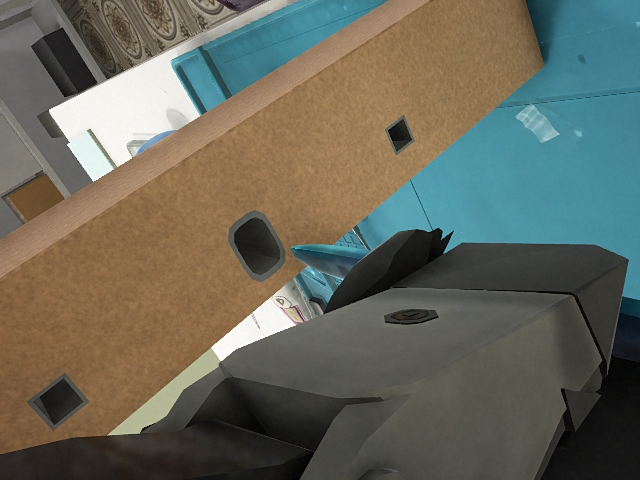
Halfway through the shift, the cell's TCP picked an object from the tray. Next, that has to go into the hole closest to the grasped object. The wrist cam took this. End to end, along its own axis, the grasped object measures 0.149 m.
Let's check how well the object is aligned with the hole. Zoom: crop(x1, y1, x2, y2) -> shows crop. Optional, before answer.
crop(190, 160, 350, 320)
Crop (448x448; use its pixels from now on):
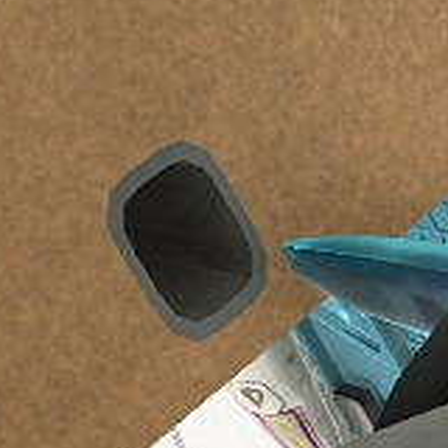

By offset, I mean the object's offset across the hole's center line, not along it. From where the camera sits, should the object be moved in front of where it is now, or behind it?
in front

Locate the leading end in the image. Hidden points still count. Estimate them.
(294, 259)

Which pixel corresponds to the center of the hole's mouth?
(190, 241)

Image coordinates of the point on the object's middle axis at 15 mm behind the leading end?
(403, 284)

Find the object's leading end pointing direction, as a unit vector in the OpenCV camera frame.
[-0.57, -0.10, 0.81]

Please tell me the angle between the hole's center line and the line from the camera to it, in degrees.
29 deg

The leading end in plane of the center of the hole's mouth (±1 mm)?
No

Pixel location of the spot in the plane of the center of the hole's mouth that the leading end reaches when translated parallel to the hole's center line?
(270, 254)

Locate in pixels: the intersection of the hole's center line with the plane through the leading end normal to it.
(213, 246)
